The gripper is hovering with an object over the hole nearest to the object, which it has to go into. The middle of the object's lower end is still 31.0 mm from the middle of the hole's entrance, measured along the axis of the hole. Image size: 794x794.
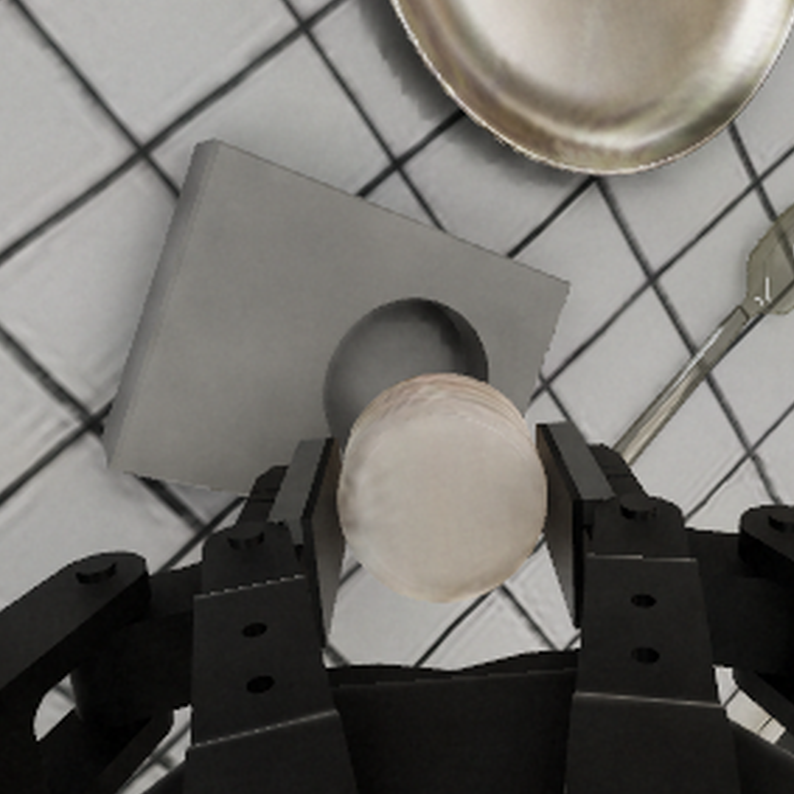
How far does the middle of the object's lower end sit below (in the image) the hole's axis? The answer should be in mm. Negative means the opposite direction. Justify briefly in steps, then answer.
Leading end at [440, 467], hole at [410, 390]
Gap along the axis ≈ 31.0 mm
Pushed straight in, it lands at [384, 425]
Its miss has a component of 31.7 px down in the image
Scale that way ≈ 4.14 px/mm
Offset = 31.7 / 4.14 = 7.7 mm
=> 7.7
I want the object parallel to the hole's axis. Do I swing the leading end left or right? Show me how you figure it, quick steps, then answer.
Leading end at [440, 467]
20 mm back along its center line: [443, 513]
If it were straight, that would be at [488, 502]
The difference has a component of 41.3 px left
At about 5.17 px/mm, that's 41.3 / 5.17 = 8.0 mm
Its back end leans asin(8.0 / 20) = 24° that way, so its leading end points right
=> left
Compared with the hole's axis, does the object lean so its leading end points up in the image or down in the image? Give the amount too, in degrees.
up, 4°
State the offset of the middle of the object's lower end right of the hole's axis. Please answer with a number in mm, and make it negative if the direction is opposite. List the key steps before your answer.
Leading end at [440, 467], hole at [410, 390]
Gap along the axis ≈ 31.0 mm
Pushed straight in, it lands at [384, 425]
Its miss has a component of 26.9 px left
Scale that way ≈ 4.03 px/mm
Offset = 26.9 / 4.03 = 6.7 mm
=> -6.7
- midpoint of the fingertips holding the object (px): [441, 489]
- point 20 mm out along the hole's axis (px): [447, 412]
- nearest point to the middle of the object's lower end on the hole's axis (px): [470, 425]
